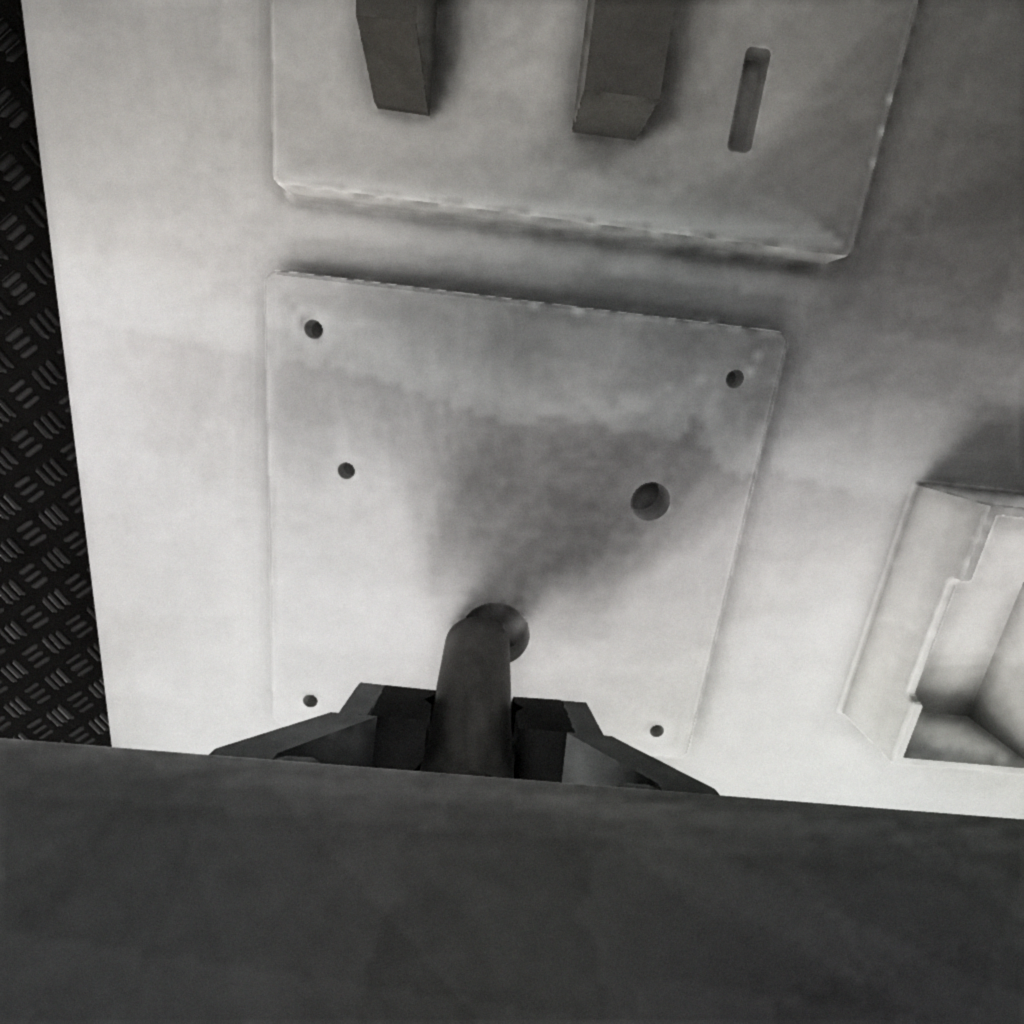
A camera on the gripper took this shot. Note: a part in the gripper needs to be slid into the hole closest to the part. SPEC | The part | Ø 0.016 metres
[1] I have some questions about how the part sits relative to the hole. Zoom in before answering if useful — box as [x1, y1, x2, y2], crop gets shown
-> [360, 530, 610, 780]
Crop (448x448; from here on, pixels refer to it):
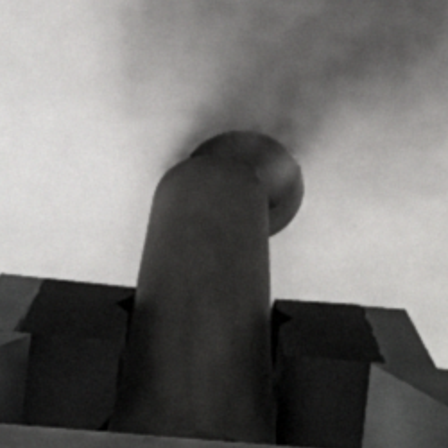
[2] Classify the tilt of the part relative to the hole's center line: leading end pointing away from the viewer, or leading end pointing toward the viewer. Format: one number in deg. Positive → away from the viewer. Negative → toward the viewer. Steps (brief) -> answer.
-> If it were straight, the part would be seen about 31° from end-on
It's seen about 32° from end-on
Its tail end leans 32 - 31 = 1° away from the viewer, so its leading end points toward the viewer
Answer: -1
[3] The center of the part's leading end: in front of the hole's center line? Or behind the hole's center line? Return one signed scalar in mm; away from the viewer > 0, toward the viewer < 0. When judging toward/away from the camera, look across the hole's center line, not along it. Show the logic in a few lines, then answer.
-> Leading end at (210, 205), hole at (242, 188)
Gap along the axis ≈ 0.7 mm
Pushed straight in, it lands at (210, 202)
Its miss has a component of 16.2 px away from the viewer
Scale that way ≈ 6.44 px/mm
Offset = 16.2 / 6.44 = 2.5 mm
Answer: +2.5
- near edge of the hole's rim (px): (246, 131)
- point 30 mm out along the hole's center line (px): (236, 329)
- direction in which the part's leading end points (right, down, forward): [-0.02, -0.29, 0.96]
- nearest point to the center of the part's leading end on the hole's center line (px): (241, 190)
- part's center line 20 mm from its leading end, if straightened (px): (201, 294)
